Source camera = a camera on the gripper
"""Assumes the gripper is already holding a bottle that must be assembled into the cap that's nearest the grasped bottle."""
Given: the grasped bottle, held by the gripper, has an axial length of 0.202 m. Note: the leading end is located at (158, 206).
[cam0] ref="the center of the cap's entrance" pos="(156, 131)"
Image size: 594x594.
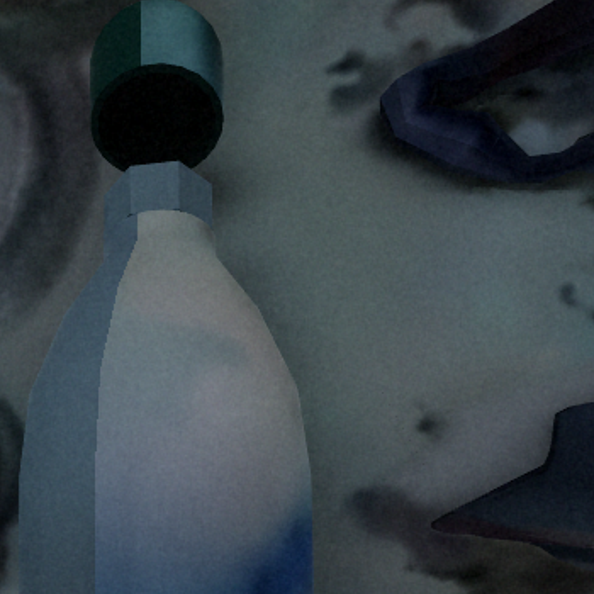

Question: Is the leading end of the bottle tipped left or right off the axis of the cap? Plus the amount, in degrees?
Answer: 0°

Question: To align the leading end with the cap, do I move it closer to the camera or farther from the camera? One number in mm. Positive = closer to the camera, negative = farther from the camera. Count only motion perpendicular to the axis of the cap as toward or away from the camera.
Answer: 0

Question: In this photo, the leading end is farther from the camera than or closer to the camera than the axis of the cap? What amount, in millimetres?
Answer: 0 mm

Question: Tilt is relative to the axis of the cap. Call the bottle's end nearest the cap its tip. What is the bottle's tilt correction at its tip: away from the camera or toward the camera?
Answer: The tip needs 5° toward the camera.

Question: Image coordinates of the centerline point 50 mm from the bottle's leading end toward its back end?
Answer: (161, 394)

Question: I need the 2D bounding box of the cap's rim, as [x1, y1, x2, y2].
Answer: [98, 73, 215, 173]

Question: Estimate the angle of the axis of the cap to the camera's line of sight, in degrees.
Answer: 51°

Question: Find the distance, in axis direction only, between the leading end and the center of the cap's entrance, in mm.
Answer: 19 mm

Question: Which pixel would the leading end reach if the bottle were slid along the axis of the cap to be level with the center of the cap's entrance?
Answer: (158, 132)
